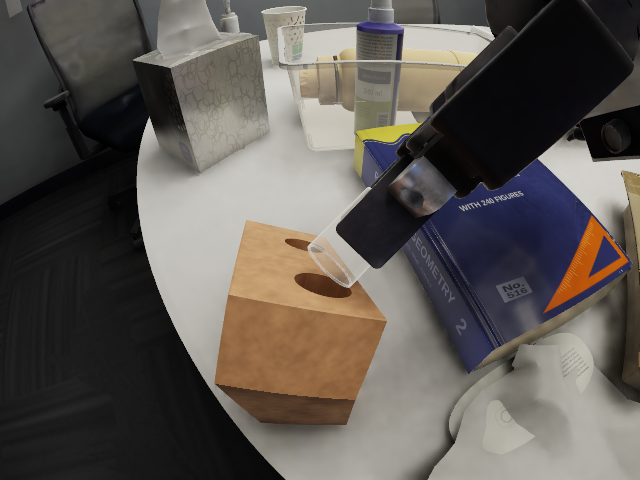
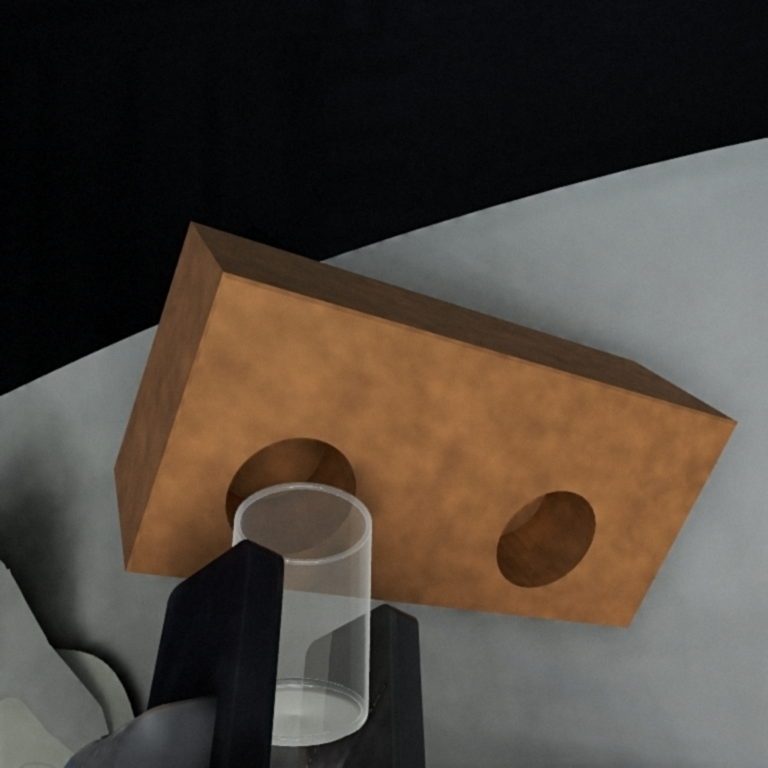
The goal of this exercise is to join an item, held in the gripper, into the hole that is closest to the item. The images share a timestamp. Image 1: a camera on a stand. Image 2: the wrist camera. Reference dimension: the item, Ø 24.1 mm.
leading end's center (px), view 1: (329, 266)
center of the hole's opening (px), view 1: (323, 284)
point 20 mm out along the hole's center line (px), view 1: (336, 239)
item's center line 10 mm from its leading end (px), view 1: (346, 249)
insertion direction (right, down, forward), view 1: [-0.26, 0.94, 0.21]
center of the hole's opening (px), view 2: (292, 497)
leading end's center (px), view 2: (303, 523)
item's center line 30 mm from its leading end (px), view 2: (295, 691)
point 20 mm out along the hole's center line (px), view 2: (322, 559)
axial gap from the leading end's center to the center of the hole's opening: 8.4 mm
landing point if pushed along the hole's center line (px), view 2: (291, 499)
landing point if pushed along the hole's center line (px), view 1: (324, 284)

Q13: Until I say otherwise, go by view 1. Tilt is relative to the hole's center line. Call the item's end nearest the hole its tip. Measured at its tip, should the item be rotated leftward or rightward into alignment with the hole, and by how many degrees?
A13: Rightward, 28°
